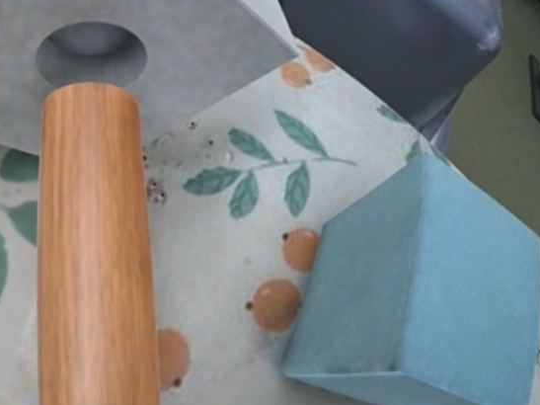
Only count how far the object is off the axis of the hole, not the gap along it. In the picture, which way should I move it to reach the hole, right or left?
right
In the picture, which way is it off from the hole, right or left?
left
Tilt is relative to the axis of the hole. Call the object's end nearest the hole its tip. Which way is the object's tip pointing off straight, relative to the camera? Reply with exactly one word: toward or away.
toward
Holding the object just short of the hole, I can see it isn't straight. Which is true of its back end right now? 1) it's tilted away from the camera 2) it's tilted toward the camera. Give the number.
1
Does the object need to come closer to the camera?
Yes.
